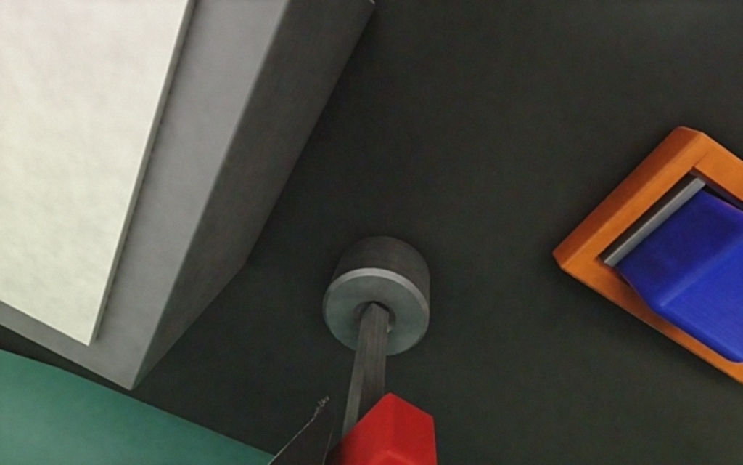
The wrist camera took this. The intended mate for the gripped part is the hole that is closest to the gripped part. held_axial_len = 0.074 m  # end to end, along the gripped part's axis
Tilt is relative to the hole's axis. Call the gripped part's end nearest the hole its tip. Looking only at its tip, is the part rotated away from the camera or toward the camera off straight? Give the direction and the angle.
Away from the camera, 2°
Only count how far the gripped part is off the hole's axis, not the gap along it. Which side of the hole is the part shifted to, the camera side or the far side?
The camera side, 4.3 mm.
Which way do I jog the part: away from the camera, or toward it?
away
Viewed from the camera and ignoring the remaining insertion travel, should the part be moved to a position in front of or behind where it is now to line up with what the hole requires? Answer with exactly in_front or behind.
behind
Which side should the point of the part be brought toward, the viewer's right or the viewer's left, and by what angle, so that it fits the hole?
The viewer's right, 3°
